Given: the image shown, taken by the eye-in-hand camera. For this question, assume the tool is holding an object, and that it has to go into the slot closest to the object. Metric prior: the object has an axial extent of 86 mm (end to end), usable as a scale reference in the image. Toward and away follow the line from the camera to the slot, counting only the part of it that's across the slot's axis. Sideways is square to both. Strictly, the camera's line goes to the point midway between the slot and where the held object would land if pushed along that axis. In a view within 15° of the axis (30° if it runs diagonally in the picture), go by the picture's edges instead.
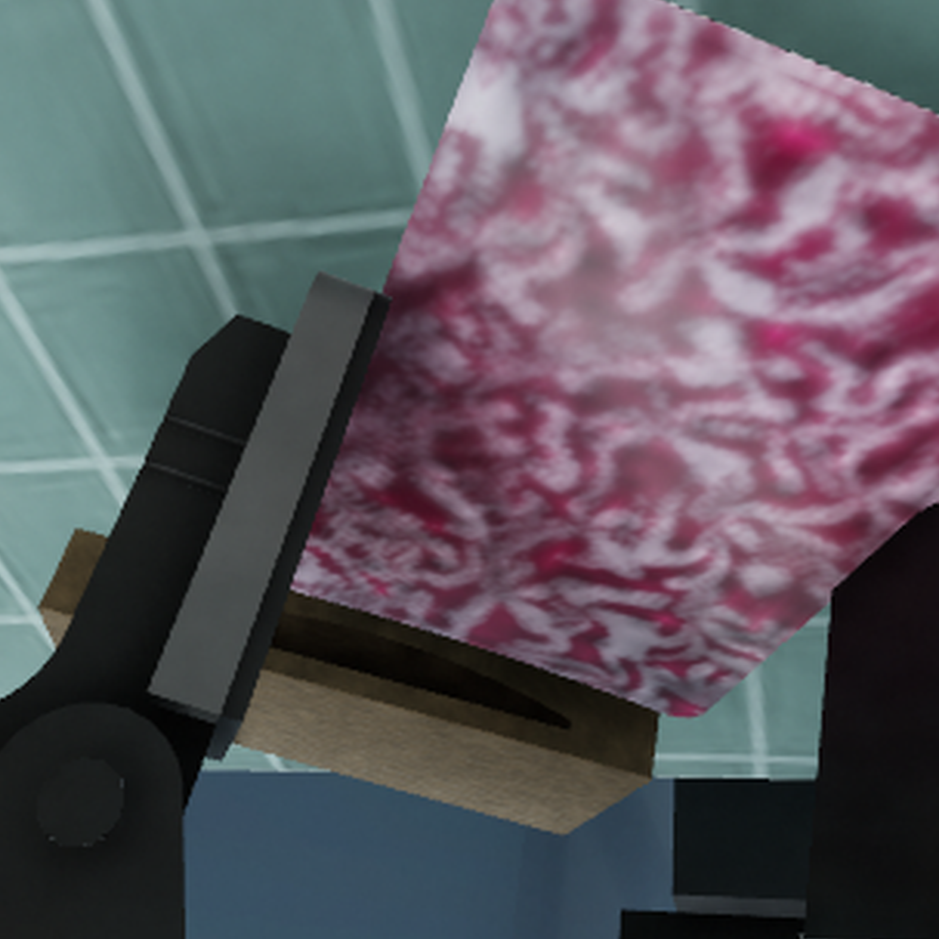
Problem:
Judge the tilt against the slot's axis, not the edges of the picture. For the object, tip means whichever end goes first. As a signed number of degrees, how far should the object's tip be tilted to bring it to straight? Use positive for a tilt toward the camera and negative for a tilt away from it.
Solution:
-12°
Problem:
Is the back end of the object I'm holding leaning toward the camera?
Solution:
No.
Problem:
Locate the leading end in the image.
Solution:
(486, 651)
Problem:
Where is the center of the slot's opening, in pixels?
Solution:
(359, 650)
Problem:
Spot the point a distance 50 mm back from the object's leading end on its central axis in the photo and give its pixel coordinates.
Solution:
(663, 407)
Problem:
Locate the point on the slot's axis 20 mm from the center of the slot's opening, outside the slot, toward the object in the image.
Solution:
(375, 600)
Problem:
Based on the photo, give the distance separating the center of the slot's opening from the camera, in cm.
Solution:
15.4 cm
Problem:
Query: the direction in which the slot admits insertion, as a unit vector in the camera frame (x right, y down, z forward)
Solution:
[-0.20, 0.53, 0.83]
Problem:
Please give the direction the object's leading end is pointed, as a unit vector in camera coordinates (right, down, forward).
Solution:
[-0.33, 0.64, 0.69]
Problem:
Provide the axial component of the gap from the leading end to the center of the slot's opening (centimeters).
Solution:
1.49 cm
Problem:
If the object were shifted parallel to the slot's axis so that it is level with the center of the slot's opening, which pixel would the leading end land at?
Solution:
(465, 684)
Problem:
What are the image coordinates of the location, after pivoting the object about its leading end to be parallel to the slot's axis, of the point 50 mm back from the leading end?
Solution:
(599, 479)
